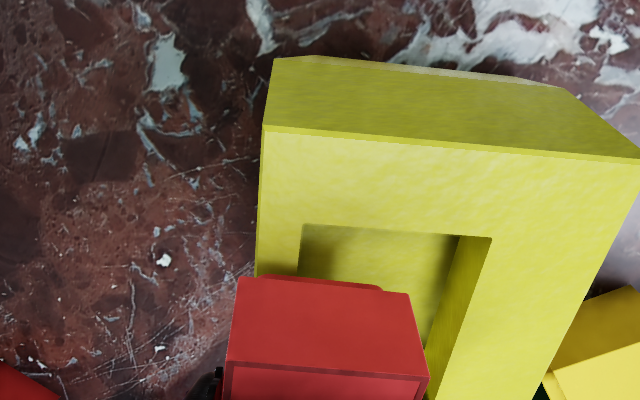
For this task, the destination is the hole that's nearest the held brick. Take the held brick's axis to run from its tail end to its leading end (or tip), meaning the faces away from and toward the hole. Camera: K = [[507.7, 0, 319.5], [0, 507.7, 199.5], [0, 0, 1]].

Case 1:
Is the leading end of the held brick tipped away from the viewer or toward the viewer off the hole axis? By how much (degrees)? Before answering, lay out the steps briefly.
If it were straight, the held brick would be seen about 49° from end-on
It's seen about 49° from end-on
Its tail end leans 49 - 49 = 0°
Final answer: 0°
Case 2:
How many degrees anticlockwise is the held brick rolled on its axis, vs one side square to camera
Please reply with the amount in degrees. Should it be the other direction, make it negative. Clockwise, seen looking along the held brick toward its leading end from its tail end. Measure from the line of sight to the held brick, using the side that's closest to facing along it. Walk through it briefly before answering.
Across its leading end, its midline runs from (244, 346) to (365, 357)
Square to the camera, that would run from (244, 353) to (366, 350)
So it's rolled about 9° clockwise
Final answer: -9
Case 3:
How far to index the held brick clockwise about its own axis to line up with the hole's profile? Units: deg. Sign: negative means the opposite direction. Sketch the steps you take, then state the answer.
Across its leading end, its midline runs from (244, 346) to (365, 357)
Matched to the hole, that would run from (244, 348) to (366, 354)
So it's rolled about 3° clockwise
Final answer: -3
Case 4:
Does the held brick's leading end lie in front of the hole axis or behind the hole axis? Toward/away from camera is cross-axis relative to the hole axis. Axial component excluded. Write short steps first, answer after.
Leading end at (305, 351), hole at (375, 329)
Gap along the axis ≈ 2.0 mm
Pushed straight in, it lands at (305, 344)
Its miss has a component of 10.0 px away from the viewer
Scale that way ≈ 3.23 px/mm
Offset = 10.0 / 3.23 = 3.1 mm
Final answer: behind
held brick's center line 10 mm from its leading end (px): (306, 391)
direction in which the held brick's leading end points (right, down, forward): [-0.03, -0.54, 0.84]
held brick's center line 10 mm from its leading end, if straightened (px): (305, 391)
